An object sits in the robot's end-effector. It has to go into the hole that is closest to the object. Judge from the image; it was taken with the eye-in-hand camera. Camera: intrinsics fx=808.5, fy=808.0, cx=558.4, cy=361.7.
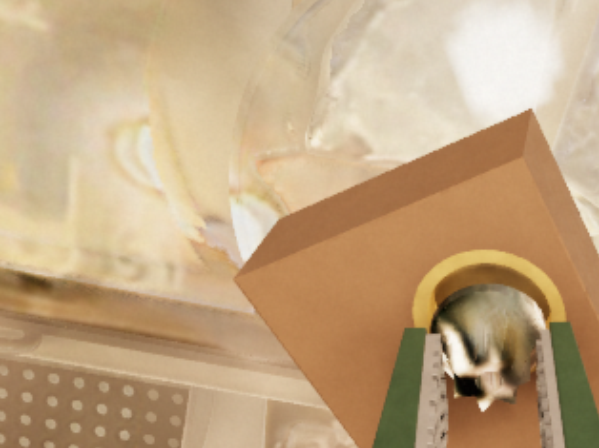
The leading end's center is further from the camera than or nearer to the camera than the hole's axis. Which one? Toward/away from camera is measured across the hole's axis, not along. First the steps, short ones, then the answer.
Leading end at [488, 332], hole at [489, 318]
Gap along the axis ≈ 3.2 mm
Pushed straight in, it lands at [489, 325]
Its miss has a component of 5.8 px further from the camera
Scale that way ≈ 3.6 px/mm
Offset = 5.8 / 3.6 = 1.6 mm
Final answer: further
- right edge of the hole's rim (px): [550, 330]
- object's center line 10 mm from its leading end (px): [489, 358]
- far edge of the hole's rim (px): [479, 368]
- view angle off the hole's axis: 32°
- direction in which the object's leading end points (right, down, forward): [-0.08, -0.62, 0.78]
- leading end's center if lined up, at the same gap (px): [487, 326]
